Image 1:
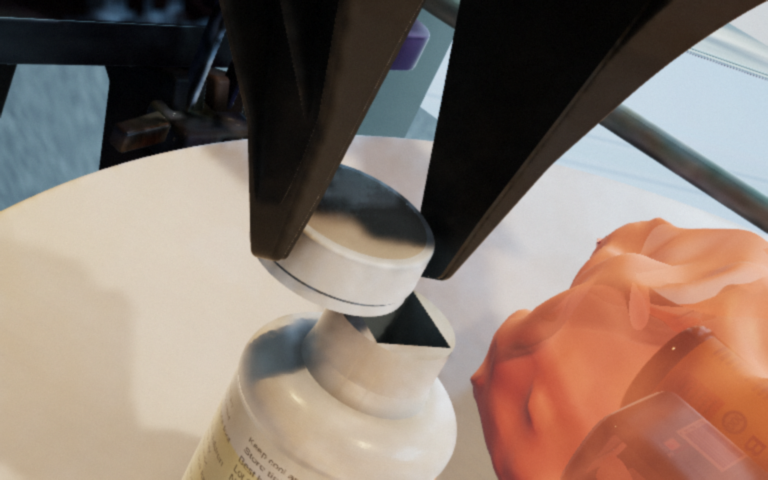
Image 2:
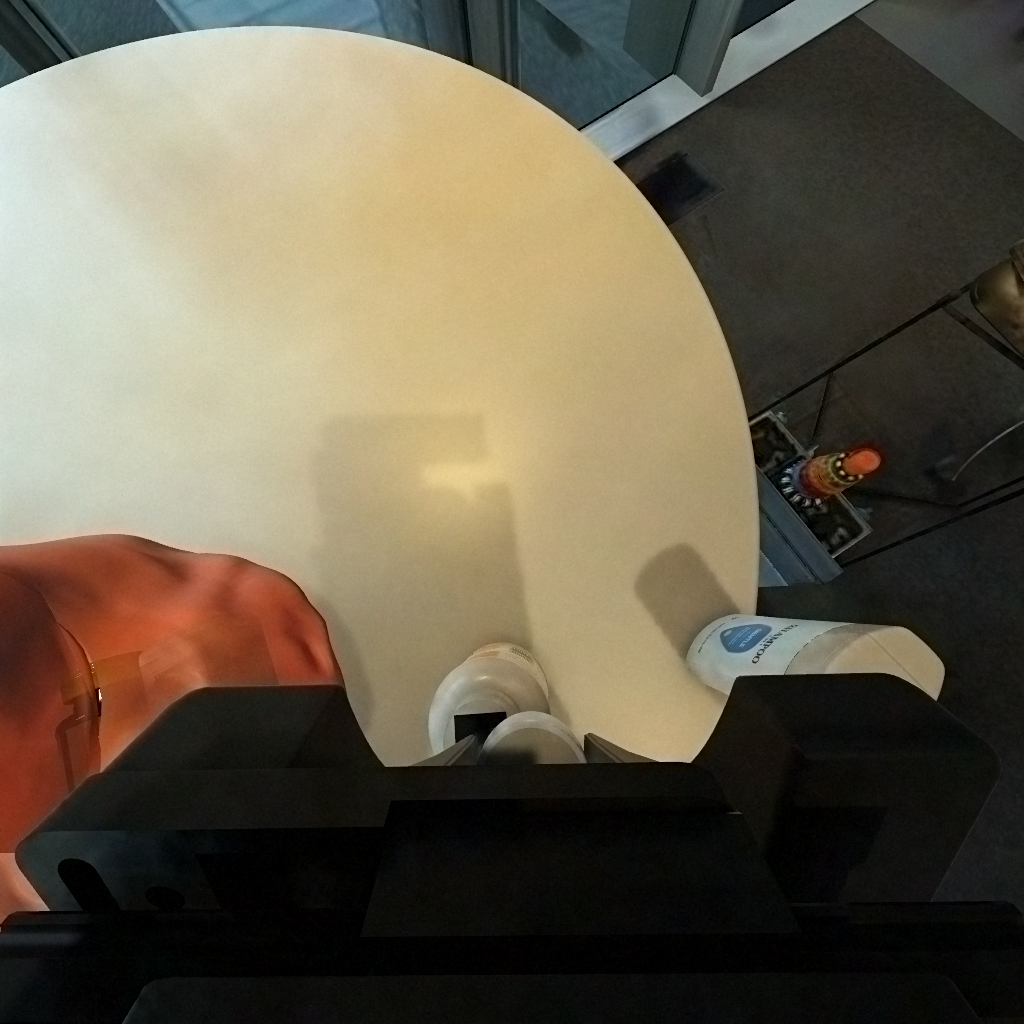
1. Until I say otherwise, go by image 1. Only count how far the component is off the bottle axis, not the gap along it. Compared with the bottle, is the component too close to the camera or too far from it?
Too close
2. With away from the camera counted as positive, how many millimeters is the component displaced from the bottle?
-7.3 mm
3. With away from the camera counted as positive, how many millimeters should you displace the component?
7.3 mm
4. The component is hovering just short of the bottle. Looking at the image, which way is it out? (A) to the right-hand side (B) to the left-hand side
B
